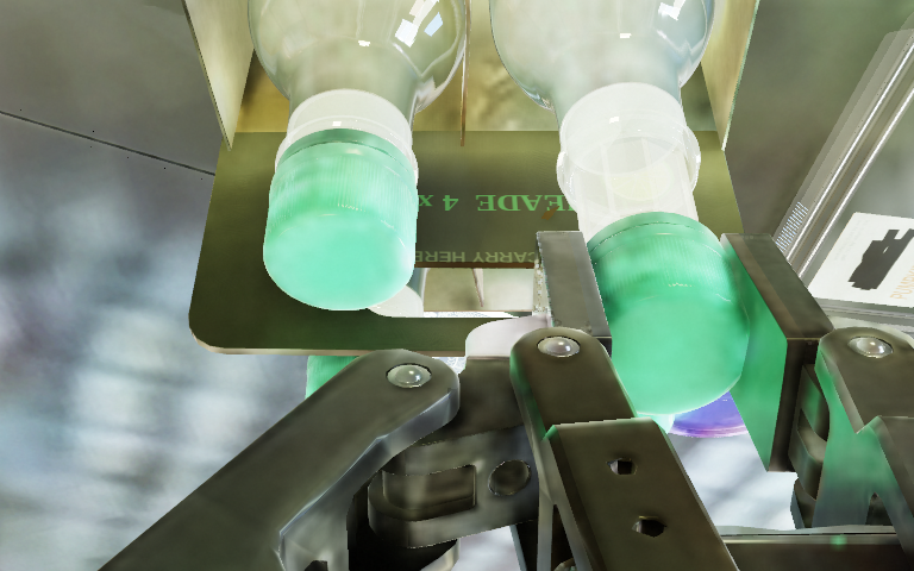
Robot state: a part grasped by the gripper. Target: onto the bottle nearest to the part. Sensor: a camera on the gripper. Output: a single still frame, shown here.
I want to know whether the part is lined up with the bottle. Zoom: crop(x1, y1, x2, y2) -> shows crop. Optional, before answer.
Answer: crop(480, 80, 830, 430)
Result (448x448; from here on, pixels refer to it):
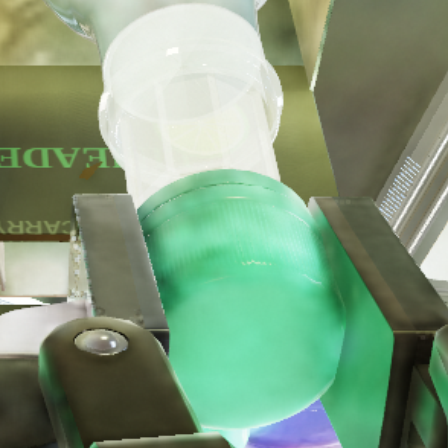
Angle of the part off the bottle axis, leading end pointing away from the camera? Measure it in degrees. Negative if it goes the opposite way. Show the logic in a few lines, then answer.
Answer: If it were straight, the part would be seen about 50° from end-on
It's seen about 37° from end-on
Its tail end leans 50 - 37 = 13° nearer to the camera, so its leading end points further from the camera
So: 13
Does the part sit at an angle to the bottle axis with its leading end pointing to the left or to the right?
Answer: Left
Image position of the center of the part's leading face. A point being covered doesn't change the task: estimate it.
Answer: (216,250)
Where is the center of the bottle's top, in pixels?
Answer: (207,213)
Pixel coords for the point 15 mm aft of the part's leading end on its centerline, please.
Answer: (234,324)
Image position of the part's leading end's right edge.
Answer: (315,231)
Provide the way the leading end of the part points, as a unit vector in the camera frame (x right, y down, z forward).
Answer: [0.01, -0.60, 0.80]
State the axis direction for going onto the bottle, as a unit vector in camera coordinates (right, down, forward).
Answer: [-0.01, -0.76, 0.65]
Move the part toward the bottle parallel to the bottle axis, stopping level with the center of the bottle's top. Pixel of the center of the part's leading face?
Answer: (209,211)
